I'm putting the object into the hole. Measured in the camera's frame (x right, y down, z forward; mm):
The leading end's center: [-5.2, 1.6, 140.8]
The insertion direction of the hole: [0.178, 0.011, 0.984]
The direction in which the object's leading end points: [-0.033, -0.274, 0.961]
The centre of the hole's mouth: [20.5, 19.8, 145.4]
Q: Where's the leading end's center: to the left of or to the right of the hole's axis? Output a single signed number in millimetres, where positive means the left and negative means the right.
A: +24.4

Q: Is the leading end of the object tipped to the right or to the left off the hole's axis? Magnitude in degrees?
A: 12° left

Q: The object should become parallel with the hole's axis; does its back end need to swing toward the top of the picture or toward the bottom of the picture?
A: Up

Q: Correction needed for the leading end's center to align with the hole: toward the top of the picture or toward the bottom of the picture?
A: Down
